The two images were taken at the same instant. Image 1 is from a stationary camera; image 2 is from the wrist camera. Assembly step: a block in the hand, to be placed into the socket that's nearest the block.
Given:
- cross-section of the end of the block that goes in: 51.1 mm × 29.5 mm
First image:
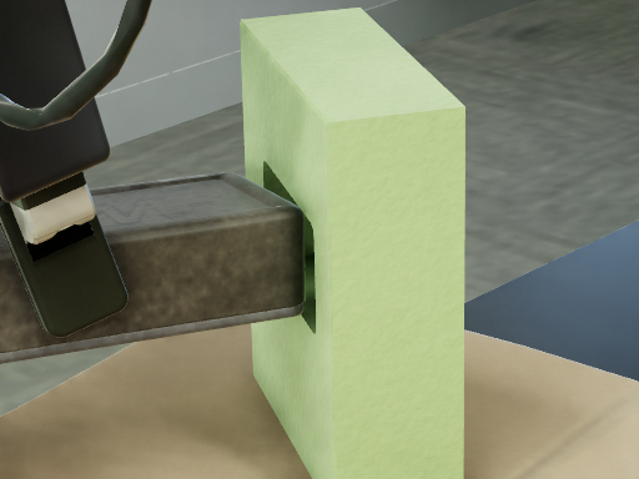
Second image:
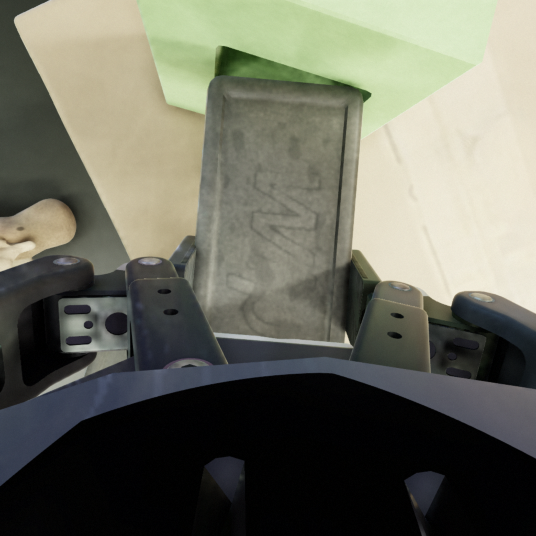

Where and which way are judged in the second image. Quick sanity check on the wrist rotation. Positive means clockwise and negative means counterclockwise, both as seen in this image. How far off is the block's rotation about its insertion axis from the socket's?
-7°

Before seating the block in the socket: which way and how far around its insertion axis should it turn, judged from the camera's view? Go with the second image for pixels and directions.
clockwise 7°

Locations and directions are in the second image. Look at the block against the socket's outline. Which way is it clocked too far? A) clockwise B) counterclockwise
B

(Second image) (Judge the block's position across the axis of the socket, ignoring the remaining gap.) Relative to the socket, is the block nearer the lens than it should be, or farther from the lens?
Nearer

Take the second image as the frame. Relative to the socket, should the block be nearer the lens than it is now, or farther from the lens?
Farther

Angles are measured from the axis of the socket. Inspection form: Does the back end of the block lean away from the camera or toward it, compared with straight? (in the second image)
The back end leans 2° toward the camera.

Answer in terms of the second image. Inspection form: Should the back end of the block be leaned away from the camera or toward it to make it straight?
The back end should be leaned 2° away from the camera.

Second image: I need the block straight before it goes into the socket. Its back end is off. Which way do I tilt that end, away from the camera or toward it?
Away from the camera.

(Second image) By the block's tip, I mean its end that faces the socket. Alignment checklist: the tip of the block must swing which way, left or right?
right

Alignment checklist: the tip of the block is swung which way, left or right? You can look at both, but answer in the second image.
left
